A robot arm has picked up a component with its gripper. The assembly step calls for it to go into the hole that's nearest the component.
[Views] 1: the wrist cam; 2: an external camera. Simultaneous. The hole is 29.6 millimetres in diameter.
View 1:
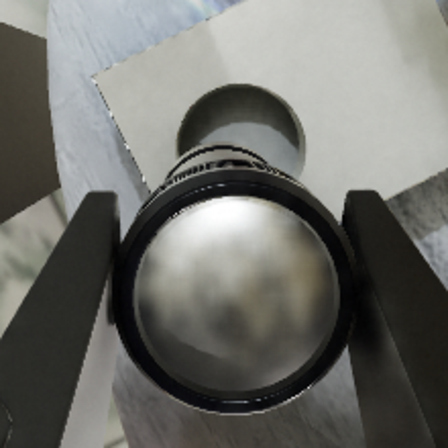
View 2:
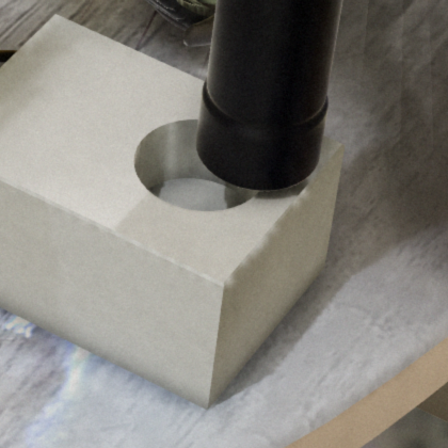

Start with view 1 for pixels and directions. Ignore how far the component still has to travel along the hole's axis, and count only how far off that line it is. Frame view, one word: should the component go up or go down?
up
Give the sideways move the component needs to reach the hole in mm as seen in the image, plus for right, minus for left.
+4.5 mm
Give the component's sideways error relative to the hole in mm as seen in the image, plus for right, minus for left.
-4.5 mm
